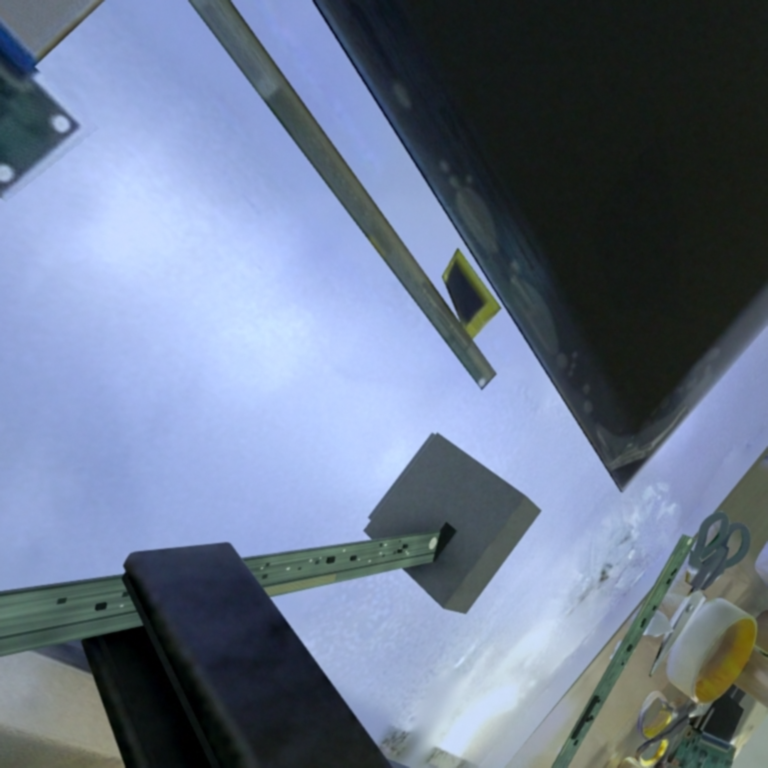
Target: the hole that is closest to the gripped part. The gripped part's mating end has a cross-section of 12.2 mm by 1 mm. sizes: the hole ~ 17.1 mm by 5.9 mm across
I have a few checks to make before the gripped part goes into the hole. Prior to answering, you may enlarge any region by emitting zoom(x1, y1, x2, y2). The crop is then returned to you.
zoom(350, 490, 480, 620)
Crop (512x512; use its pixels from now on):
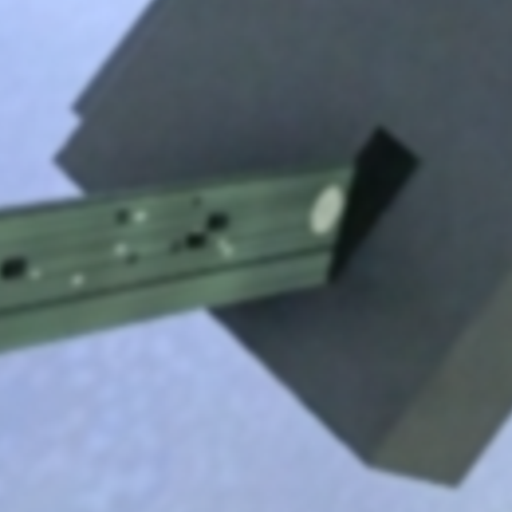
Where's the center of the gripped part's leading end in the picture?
(335, 220)
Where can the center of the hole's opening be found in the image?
(349, 211)
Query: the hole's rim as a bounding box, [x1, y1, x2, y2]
[277, 124, 421, 299]
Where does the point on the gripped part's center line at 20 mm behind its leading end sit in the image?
(222, 240)
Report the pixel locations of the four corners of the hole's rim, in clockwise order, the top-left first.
(379, 124), (421, 160), (318, 299), (277, 261)
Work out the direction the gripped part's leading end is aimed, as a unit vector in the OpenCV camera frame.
[0.59, 0.13, 0.80]
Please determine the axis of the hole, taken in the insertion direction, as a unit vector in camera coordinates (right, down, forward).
[0.45, 0.40, 0.80]
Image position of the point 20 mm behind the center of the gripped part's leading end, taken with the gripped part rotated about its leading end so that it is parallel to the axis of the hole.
(251, 182)
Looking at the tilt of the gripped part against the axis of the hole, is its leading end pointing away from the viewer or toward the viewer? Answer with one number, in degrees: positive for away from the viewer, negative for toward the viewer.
-2.5
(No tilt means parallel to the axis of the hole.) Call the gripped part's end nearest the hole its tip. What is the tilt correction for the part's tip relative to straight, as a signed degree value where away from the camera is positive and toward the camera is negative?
+2.5°
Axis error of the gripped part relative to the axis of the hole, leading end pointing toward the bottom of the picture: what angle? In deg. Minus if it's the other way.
-16.9
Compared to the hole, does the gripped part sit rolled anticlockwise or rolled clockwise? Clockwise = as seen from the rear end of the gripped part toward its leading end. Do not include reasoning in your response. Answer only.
Anticlockwise
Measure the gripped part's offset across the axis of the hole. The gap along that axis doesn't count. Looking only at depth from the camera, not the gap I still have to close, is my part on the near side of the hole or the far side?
It's on the near side.
